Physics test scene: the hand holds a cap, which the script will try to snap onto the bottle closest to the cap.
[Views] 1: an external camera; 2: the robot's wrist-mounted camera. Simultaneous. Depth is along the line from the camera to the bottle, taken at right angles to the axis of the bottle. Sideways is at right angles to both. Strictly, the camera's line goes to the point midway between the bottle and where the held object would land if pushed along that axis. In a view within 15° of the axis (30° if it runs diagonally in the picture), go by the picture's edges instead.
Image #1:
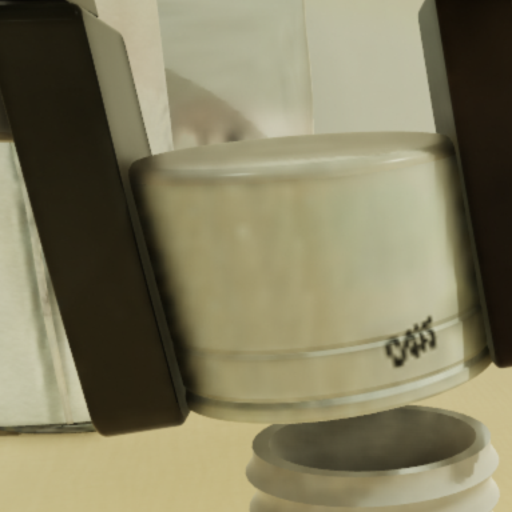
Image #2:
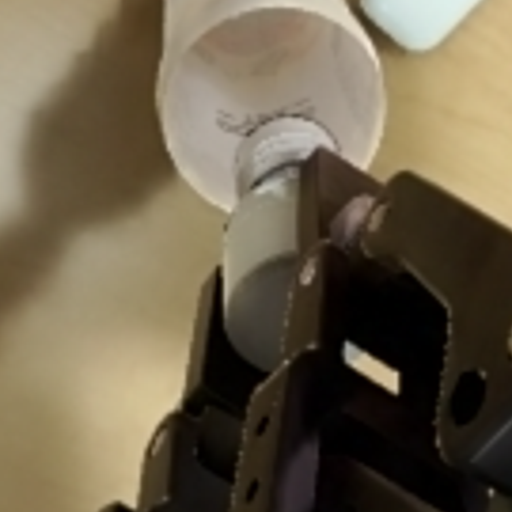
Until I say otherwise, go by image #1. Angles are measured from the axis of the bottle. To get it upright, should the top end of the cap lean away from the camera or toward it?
away
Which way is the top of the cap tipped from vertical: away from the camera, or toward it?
toward
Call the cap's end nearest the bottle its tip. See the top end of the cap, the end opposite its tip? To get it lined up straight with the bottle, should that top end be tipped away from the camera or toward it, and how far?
Away from the camera, 2 degrees.
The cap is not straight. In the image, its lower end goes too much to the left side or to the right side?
right
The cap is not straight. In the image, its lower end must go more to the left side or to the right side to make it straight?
left
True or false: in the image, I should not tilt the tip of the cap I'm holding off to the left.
False
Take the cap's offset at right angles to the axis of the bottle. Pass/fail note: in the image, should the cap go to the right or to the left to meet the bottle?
To the right
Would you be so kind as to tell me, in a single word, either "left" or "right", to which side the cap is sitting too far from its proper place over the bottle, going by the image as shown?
left
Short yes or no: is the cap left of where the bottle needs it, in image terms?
Yes
